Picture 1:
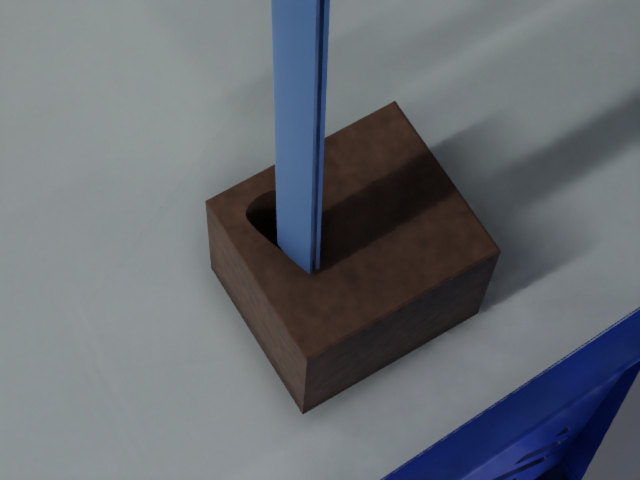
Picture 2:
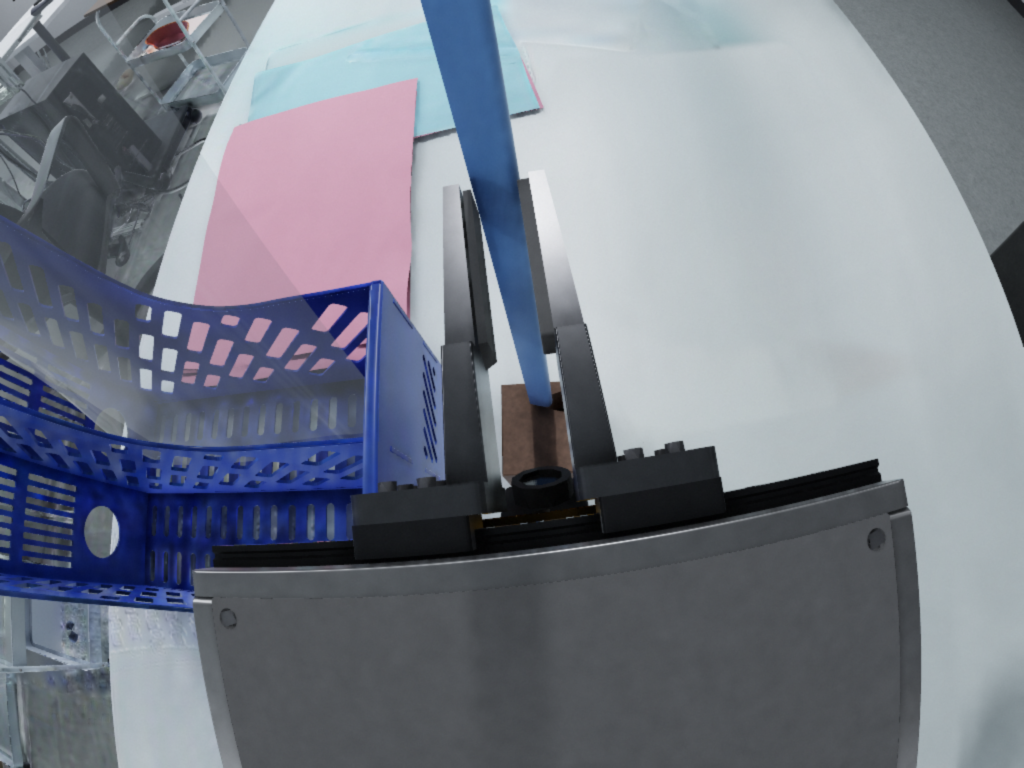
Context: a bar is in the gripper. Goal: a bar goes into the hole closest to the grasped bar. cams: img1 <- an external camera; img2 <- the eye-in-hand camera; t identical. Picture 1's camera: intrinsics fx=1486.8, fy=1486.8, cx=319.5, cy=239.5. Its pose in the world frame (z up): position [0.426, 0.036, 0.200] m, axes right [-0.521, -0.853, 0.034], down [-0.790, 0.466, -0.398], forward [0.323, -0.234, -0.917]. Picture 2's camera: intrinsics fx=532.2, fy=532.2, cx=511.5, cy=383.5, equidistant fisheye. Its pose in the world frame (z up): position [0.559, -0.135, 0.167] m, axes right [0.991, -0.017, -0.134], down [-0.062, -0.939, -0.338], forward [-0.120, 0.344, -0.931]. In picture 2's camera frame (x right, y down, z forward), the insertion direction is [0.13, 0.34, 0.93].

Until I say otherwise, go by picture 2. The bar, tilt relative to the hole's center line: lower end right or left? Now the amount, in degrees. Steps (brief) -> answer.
Lower end at (541, 400)
50 mm back along its center line: (534, 367)
If it were straight, that would be at (532, 368)
The difference has a component of 2.1 px right
At about 2.08 px/mm, that's 2.1 / 2.08 = 1.0 mm
Its top leans asin(1.0 / 50) = 1° that way, so its lower end points left
So: Left, 1 degree

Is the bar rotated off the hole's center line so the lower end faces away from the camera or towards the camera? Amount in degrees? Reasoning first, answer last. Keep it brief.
If it were straight, the bar would be seen about 19° from end-on
It's seen about 19° from end-on
Its top leans 19 - 19 = 0°
So: 0 degrees

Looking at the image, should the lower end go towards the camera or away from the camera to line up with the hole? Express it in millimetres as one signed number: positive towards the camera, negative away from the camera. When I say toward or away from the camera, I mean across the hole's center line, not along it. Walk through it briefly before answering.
Picture 2: lower end at (541, 400), hole at (557, 401)
Picture 1: lower end at (300, 249), hole at (281, 223)
Let g be the gap along the axis, d the offset away from picture 2's camera, and s the offset to the right in picture 2
s ≈ -8.9 mm
In picture 2 it looks 2.0 mm out along the axis: 0.31 g + 0.95 d + 0.04 s = 2.0
In picture 1 it looks -6.0 mm out along the axis: 0.41 g - 0.61 d + 0.68 s = -6.0
Solving: g = 2.6 mm, d = 1.6 mm
So: 1.6

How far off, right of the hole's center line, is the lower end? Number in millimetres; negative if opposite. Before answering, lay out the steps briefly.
Lower end at (541, 400), hole at (557, 401)
Gap along the axis ≈ 2.6 mm
Pushed straight in, it lands at (541, 402)
Its miss has a component of 15.5 px left
Scale that way ≈ 1.75 px/mm
Offset = 15.5 / 1.75 = 8.9 mm
So: -8.9
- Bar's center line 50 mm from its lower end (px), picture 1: (301, 151)
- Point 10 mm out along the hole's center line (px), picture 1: (281, 206)
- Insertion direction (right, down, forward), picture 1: [-0.03, 0.40, 0.92]
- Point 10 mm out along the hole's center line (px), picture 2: (556, 396)
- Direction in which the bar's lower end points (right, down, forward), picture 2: [0.12, 0.35, 0.93]
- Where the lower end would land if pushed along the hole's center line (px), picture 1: (300, 254)

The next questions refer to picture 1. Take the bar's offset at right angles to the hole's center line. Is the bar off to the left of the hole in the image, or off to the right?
It's off to the right.
